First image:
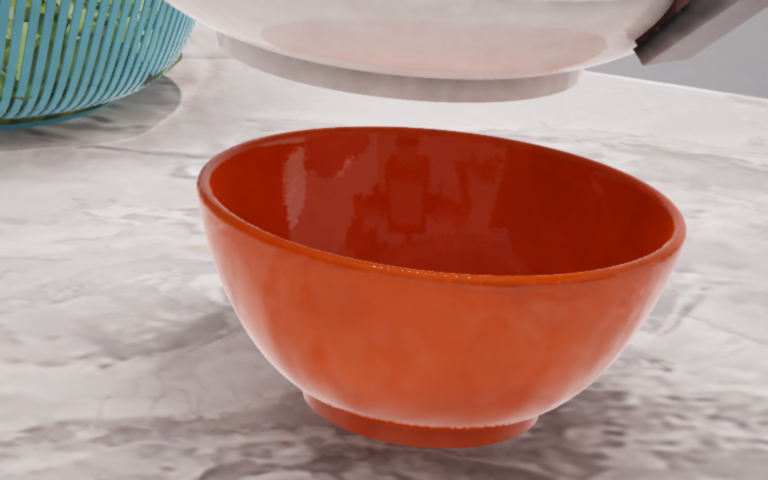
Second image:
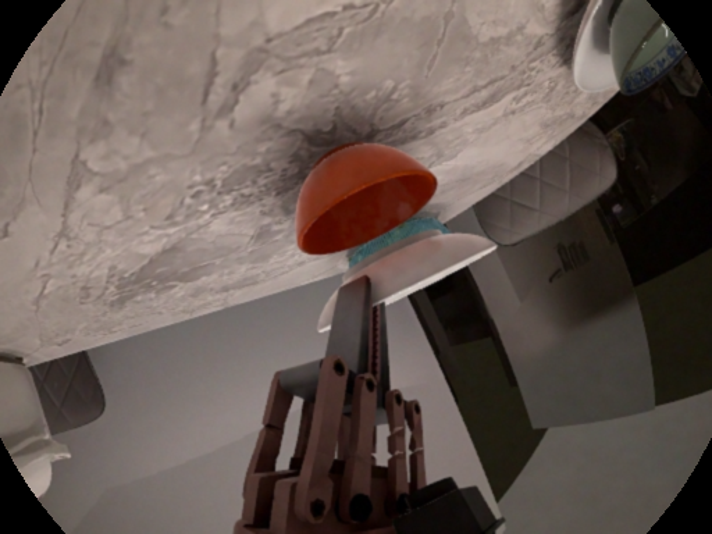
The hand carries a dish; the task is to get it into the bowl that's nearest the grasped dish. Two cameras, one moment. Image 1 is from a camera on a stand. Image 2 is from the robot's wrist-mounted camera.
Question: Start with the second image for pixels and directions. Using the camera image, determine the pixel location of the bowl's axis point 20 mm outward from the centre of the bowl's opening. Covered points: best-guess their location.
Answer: (382, 242)
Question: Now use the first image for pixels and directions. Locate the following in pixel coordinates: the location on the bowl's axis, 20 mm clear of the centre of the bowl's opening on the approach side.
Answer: (450, 112)
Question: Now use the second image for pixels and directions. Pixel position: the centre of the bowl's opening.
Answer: (370, 219)
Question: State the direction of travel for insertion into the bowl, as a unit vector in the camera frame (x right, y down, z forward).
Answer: [-0.41, -0.89, 0.19]
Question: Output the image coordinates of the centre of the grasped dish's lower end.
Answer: (392, 256)
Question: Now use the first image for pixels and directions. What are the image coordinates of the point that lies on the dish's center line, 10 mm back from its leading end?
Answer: (404, 12)
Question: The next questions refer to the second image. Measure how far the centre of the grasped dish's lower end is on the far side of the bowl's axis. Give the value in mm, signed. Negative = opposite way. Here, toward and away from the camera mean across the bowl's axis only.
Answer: 21.6
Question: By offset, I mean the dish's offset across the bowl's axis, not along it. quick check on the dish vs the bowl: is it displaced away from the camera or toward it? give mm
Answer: away from the camera, 21.6 mm
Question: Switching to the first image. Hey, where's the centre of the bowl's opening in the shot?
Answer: (442, 194)
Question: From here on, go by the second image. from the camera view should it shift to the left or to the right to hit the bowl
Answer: to the left
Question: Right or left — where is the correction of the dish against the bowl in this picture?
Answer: Left
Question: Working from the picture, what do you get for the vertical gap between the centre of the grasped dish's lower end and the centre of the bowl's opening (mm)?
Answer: 28.7 mm
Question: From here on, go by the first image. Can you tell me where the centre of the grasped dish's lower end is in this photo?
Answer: (400, 53)
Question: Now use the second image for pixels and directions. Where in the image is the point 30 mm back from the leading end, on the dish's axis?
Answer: (408, 290)
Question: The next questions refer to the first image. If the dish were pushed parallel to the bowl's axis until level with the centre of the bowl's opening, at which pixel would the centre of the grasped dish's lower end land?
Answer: (389, 168)
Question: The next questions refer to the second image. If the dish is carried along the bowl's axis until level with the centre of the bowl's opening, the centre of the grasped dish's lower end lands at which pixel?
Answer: (376, 225)
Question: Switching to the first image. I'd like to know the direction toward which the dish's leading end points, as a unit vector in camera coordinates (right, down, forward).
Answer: [-0.10, 0.94, 0.32]
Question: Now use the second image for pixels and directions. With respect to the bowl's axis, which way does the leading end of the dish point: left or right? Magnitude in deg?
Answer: Right, 0.4 degrees
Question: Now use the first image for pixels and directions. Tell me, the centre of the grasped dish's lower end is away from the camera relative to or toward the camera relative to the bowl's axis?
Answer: Away
